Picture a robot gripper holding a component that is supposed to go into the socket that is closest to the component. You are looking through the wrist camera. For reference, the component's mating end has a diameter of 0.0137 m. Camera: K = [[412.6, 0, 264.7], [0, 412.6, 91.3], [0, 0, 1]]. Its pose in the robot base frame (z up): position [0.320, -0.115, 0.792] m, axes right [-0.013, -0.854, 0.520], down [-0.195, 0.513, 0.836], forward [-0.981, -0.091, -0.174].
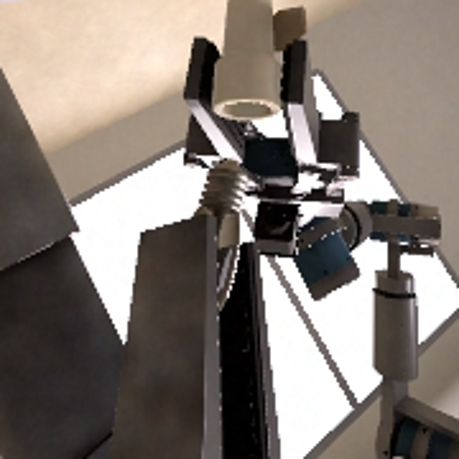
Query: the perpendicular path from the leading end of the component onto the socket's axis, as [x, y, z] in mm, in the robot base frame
[9.9, -5.0, 0.9]
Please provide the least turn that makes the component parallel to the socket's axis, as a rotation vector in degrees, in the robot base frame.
[12, -8, 2]
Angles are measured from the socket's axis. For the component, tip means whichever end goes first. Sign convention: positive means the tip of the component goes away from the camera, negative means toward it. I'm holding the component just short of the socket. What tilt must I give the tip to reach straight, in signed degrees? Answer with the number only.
-7
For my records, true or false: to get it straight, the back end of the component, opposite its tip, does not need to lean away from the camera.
False
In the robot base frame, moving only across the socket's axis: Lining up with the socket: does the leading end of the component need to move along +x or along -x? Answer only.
+x
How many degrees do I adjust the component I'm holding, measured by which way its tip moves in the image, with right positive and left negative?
-12°
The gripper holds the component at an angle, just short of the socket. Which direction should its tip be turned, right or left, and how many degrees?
Left, 12 degrees
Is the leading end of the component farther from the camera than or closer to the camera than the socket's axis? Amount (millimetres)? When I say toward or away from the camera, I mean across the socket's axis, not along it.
Hard to tell from this view: somewhere between 7.0 mm farther and 17.0 mm farther. A closer look or another angle would help.
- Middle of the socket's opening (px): (246, 111)
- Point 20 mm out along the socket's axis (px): (245, 175)
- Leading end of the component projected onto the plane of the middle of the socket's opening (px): (234, 120)
